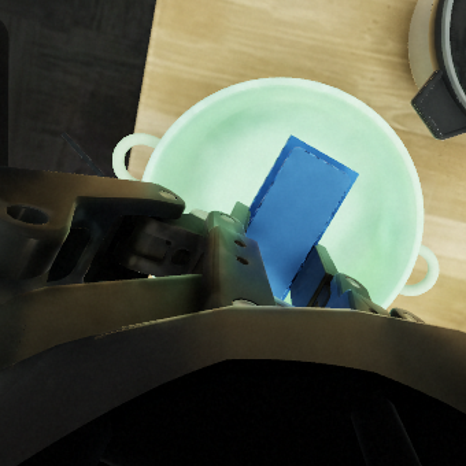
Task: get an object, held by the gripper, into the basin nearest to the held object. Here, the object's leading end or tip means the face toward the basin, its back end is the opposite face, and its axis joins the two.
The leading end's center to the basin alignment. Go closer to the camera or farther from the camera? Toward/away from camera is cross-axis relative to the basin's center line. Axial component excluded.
farther
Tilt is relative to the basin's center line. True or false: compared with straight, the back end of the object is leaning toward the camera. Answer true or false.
true
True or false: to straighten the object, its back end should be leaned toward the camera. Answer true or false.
false
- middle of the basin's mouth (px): [280, 224]
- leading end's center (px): [267, 247]
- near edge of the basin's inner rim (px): [288, 84]
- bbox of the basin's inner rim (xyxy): [143, 86, 416, 347]
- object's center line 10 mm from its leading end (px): [267, 255]
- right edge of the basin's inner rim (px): [416, 231]
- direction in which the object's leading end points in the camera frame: [-0.04, -0.11, 0.99]
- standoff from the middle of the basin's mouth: 3.59 cm
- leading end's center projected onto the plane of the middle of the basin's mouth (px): [270, 220]
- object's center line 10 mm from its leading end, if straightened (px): [266, 257]
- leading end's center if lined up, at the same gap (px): [280, 251]
